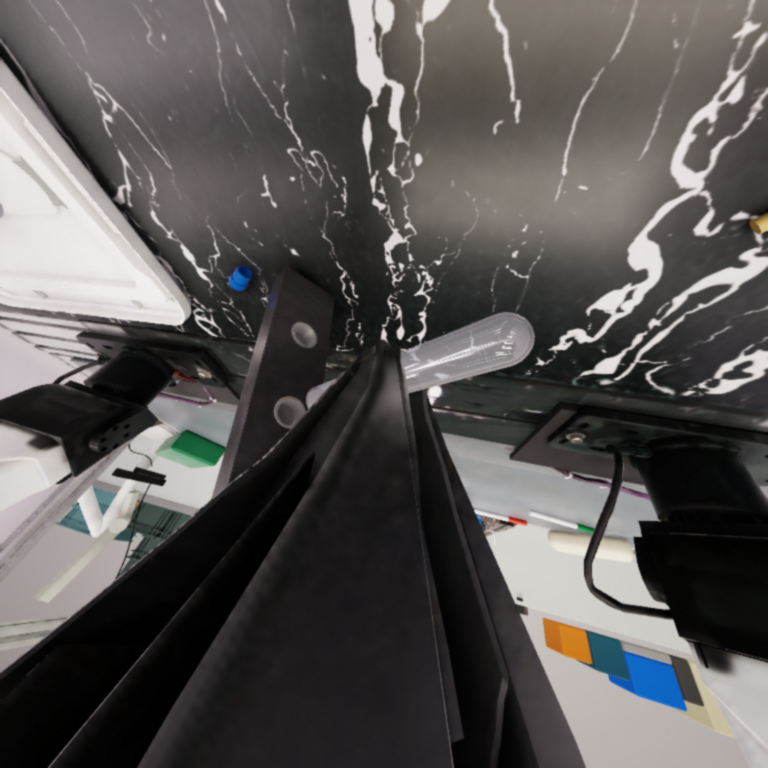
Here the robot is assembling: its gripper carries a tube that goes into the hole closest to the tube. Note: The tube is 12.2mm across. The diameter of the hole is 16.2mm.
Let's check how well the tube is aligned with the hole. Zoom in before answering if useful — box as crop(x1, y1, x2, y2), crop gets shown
crop(210, 350, 360, 500)
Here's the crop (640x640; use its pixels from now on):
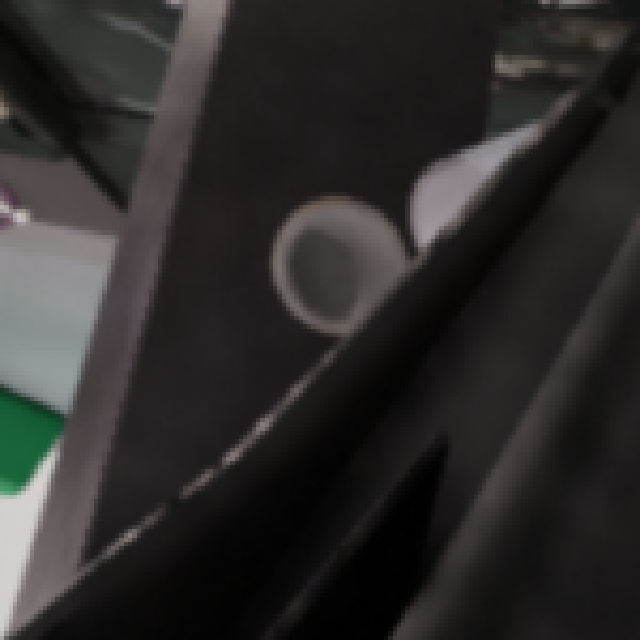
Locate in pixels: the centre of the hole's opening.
(343, 264)
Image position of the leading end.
(467, 218)
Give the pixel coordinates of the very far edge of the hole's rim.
(393, 242)
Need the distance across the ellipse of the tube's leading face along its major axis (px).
126
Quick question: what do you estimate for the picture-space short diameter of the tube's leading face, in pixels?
107
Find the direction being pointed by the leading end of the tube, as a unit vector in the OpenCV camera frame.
[-0.74, 0.23, 0.63]
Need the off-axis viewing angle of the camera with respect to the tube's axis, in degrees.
35
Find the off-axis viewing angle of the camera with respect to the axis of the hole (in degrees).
28
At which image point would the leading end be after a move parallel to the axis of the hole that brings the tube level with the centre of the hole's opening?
(262, 310)
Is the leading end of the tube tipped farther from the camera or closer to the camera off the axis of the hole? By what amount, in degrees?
0°
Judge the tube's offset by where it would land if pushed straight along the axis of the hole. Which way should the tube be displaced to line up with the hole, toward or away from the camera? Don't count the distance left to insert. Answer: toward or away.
away
